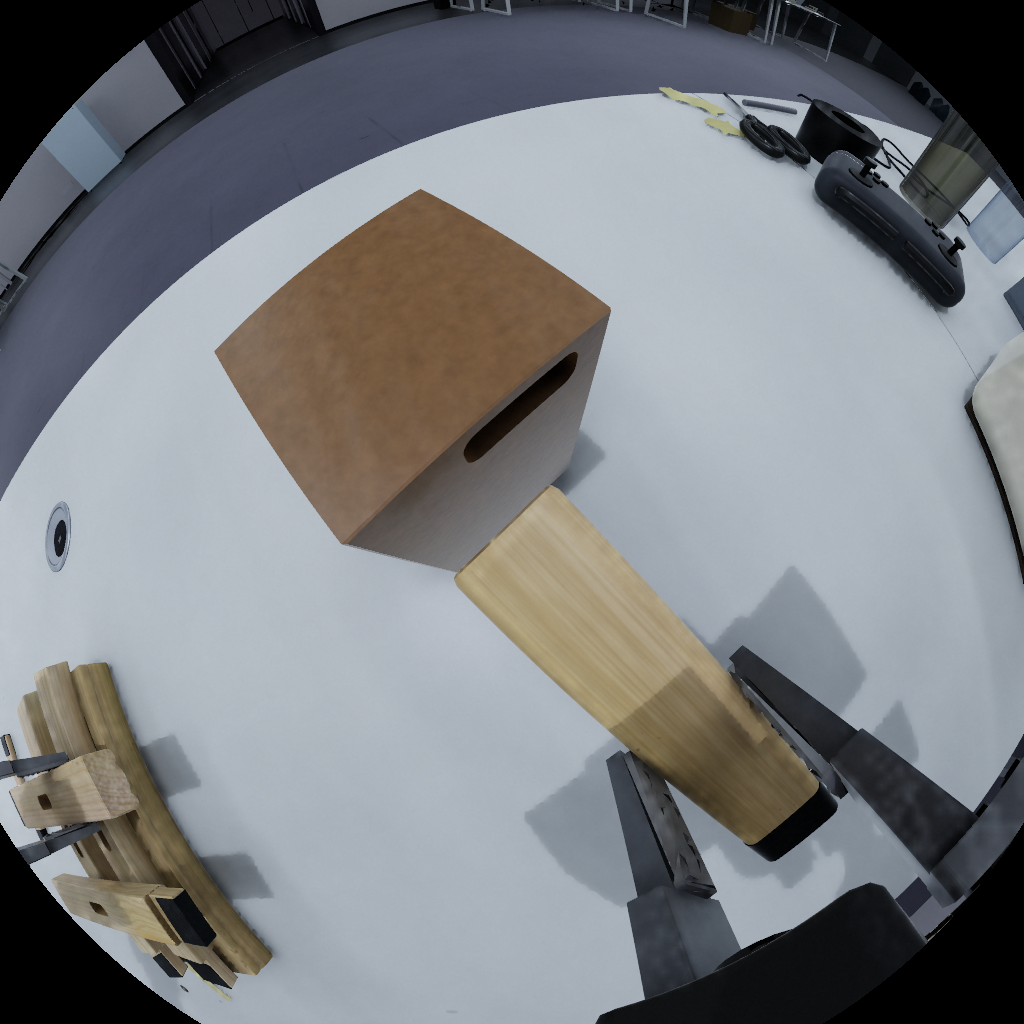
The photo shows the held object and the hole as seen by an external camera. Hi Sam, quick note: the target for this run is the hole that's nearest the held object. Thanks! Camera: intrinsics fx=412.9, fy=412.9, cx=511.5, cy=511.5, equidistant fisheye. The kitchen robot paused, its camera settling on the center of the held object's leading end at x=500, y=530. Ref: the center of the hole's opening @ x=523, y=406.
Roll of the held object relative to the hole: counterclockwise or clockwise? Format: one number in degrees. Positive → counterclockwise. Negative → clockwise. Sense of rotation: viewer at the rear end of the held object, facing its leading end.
11.2
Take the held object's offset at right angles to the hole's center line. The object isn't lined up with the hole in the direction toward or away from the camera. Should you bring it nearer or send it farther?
Nearer
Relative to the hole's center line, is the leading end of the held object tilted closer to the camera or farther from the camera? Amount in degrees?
closer, 8.7°
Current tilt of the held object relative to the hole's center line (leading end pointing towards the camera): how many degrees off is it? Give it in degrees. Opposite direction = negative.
8.7
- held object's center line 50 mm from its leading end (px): x=657, y=689
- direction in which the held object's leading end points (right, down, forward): [-0.70, -0.72, 0.02]
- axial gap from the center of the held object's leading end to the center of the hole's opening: 13.4 mm
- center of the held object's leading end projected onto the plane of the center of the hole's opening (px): x=456, y=485
